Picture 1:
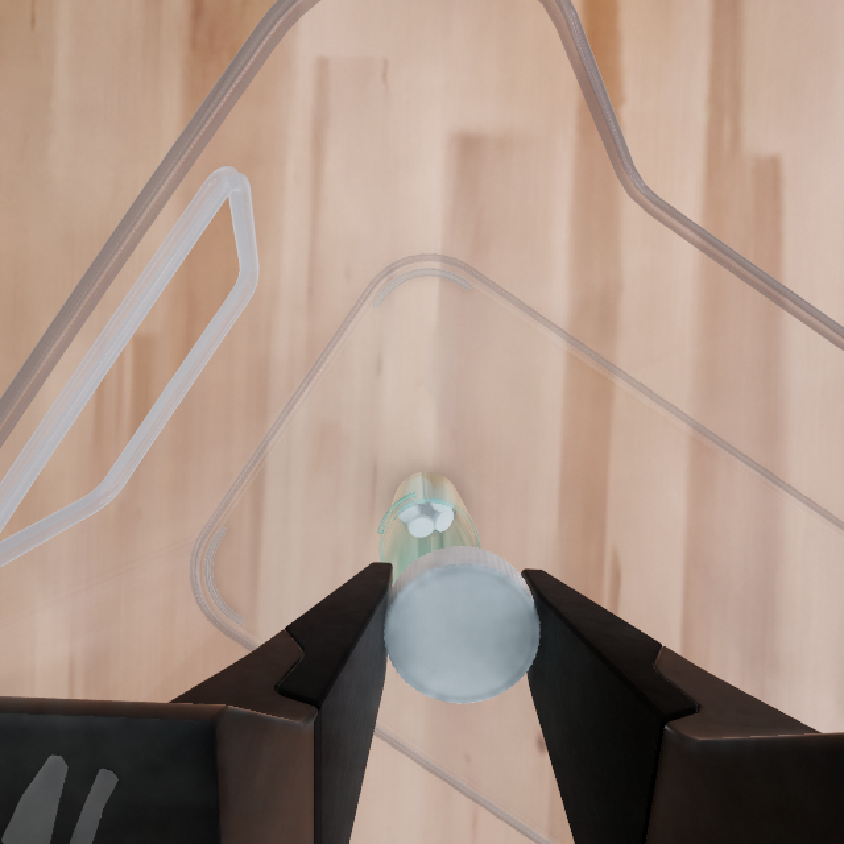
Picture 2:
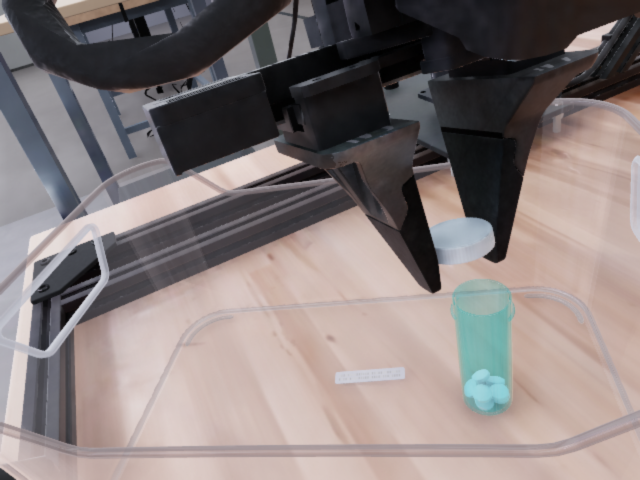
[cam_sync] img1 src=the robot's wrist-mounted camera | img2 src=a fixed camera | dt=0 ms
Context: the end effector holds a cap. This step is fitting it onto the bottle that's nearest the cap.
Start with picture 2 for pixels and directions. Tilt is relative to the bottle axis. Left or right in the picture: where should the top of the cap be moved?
Right

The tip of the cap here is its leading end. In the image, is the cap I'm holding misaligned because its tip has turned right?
Yes

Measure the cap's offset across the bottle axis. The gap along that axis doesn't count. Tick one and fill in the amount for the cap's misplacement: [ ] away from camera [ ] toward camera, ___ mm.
Away from camera, 1.4 mm

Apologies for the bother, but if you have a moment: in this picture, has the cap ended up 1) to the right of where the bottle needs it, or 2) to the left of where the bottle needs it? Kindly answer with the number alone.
2

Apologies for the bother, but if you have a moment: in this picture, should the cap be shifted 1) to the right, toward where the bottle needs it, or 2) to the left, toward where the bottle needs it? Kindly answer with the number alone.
1

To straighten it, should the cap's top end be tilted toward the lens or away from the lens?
Toward the lens, 9 degrees.

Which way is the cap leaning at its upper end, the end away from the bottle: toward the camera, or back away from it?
Back away from it
